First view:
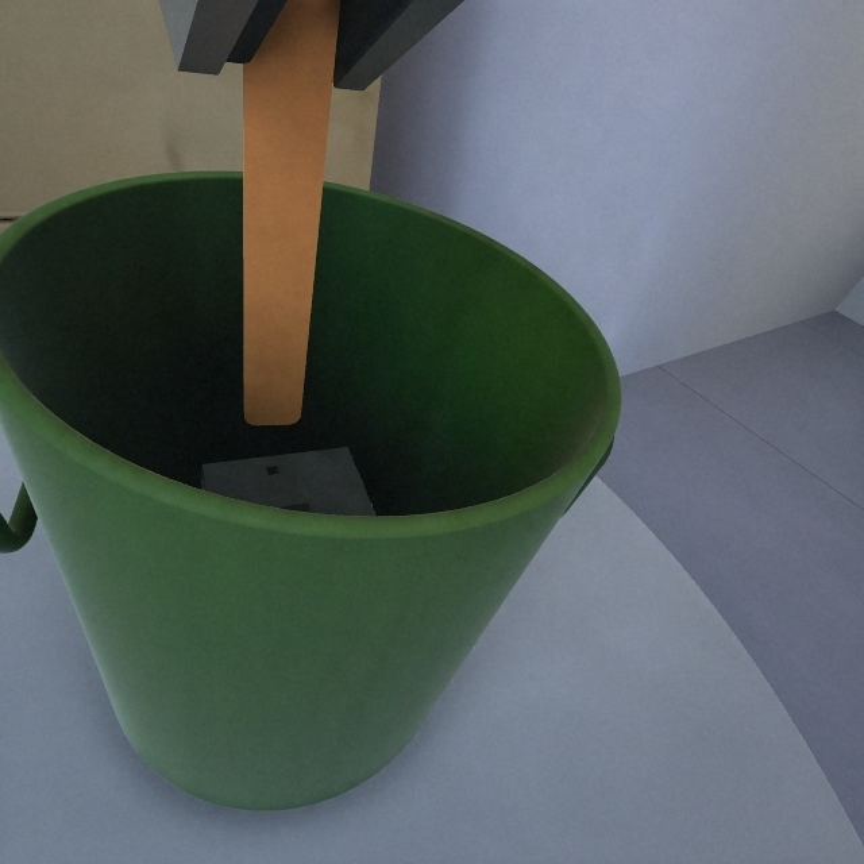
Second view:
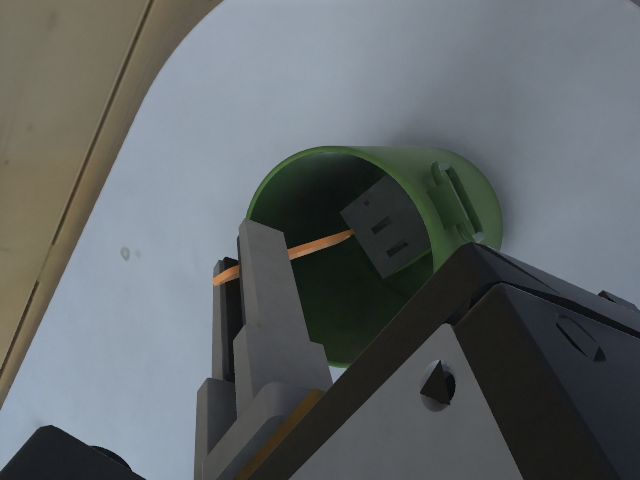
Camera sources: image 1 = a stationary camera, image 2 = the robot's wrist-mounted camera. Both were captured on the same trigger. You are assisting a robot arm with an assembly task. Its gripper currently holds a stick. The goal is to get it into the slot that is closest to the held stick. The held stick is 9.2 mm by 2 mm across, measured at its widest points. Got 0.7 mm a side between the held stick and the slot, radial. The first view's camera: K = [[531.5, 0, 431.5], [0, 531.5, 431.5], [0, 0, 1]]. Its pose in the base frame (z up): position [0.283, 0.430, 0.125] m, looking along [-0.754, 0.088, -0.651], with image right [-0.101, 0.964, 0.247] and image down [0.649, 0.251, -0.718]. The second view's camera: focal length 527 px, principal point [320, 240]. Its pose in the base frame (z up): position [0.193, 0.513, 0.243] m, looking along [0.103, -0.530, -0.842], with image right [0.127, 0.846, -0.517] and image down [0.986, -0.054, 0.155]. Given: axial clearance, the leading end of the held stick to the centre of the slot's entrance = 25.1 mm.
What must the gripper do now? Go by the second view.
Turn the stick 7 degrees counterclockwise, as seen from its rear end. Move the stick 3.7 mm closer to the camera. Then slide it straight in.

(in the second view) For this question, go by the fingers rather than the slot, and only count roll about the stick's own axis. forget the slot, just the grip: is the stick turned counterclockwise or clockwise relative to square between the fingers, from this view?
clockwise

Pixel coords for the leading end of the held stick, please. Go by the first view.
[272, 421]

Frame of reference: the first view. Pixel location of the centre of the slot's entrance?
[284, 513]

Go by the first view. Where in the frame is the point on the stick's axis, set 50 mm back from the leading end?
[287, 94]

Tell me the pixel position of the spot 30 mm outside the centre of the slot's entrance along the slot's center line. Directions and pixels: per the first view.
[296, 403]

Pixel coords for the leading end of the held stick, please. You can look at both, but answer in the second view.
[346, 235]

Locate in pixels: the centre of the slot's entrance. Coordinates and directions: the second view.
[381, 225]

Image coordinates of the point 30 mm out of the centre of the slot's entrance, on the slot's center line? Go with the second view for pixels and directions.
[349, 235]

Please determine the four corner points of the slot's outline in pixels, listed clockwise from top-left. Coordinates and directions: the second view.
[370, 228], [388, 215], [392, 221], [374, 234]

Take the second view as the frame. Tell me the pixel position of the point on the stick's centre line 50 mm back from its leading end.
[271, 260]

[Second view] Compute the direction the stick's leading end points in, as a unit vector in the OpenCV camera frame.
[0.53, -0.17, 0.83]

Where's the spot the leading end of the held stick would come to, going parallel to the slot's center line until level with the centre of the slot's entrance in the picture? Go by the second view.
[373, 227]

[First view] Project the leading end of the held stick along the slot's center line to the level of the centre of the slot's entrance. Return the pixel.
[266, 510]
